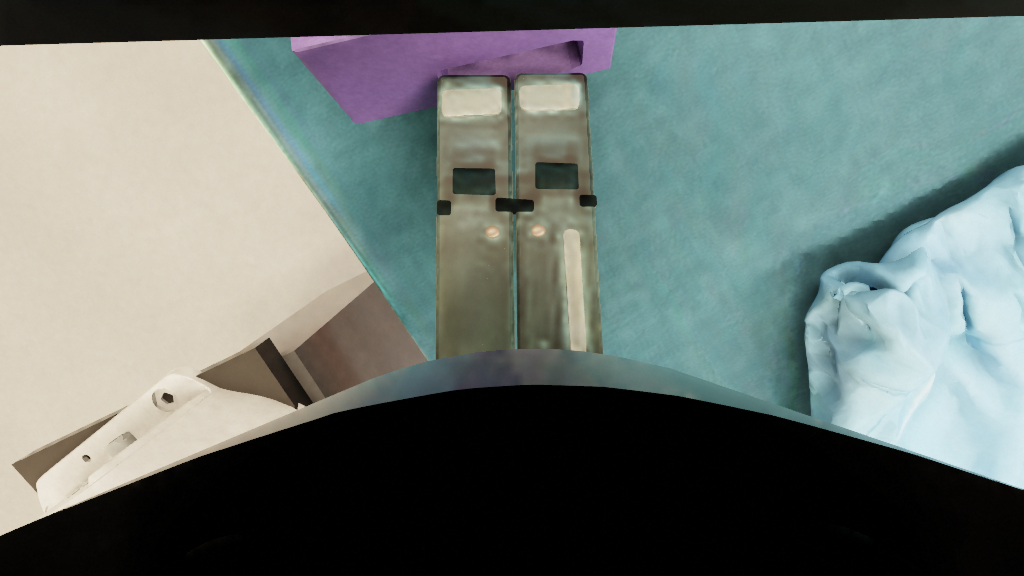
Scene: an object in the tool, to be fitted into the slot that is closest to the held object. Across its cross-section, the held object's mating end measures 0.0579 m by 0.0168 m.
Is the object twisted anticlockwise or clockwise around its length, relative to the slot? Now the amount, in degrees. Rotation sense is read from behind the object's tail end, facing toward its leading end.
clockwise, 5°
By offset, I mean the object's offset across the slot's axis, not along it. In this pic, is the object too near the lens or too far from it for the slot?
Too near
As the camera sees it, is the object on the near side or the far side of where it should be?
the near side
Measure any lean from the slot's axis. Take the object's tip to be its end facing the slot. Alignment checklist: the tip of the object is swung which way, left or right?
right
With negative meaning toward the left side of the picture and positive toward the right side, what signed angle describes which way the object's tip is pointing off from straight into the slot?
+9°
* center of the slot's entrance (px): (511, 69)
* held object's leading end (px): (512, 83)
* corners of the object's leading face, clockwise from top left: (438, 72), (586, 70), (580, 93), (444, 95)
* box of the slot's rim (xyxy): [435, 37, 584, 96]
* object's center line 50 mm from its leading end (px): (513, 203)
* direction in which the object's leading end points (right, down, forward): [-0.01, -0.98, 0.17]
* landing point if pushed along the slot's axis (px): (509, 65)
